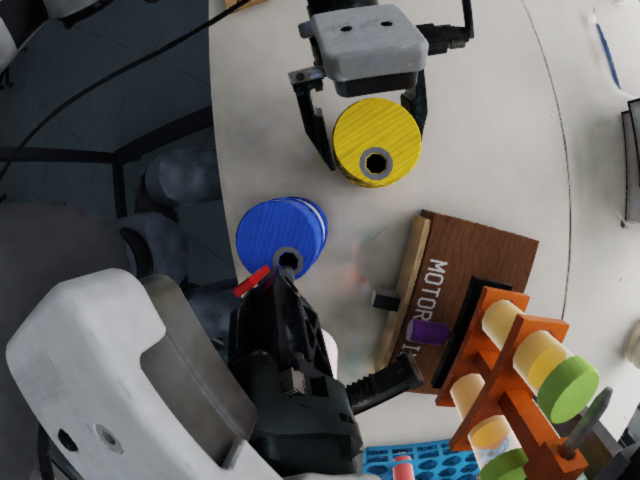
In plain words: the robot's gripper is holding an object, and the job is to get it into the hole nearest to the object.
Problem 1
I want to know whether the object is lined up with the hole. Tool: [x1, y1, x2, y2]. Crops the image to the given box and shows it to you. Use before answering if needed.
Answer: [250, 240, 350, 340]
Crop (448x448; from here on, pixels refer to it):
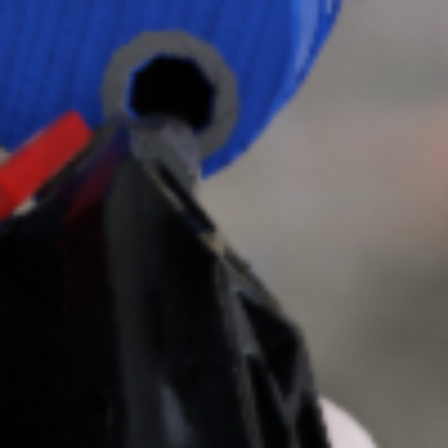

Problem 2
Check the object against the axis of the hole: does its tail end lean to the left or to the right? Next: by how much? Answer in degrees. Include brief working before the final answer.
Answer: Leading end at (167, 144)
50 mm back along its center line: (67, 257)
If it were straight, that would be at (72, 261)
The difference has a component of 4.7 px to the left
At about 7.91 px/mm, that's 4.7 / 7.91 = 0.6 mm
Its tail end leans asin(0.6 / 50) = 1° that way, so its leading end points to the right
So: Left, 1°

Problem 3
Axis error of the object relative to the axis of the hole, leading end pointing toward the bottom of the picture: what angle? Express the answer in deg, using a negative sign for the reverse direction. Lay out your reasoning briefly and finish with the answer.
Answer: Leading end at (167, 144)
50 mm back along its center line: (67, 257)
If it were straight, that would be at (72, 261)
The difference has a component of 2.8 px toward the top of the picture
At about 7.7 px/mm, that's 2.8 / 7.7 = 0.4 mm
Its tail end leans asin(0.4 / 50) = 0° that way
So: 0

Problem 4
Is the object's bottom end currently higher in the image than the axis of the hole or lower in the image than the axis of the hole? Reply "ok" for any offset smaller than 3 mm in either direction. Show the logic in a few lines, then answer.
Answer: Leading end at (167, 144), hole at (169, 99)
Gap along the axis ≈ 1.0 mm
Pushed straight in, it lands at (168, 142)
Its miss has a component of 43.4 px toward the bottom of the picture
Scale that way ≈ 6.12 px/mm
Offset = 43.4 / 6.12 = 7.1 mm
So: Lower

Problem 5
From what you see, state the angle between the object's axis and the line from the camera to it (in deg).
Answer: 22°

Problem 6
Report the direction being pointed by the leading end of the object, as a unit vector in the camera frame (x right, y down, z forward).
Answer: [0.13, -0.17, 0.98]

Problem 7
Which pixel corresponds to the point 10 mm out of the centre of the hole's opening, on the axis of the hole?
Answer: (154, 116)

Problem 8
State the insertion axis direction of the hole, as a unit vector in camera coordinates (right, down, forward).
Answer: [0.12, -0.17, 0.98]

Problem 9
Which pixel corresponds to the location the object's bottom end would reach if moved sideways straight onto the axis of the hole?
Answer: (168, 100)
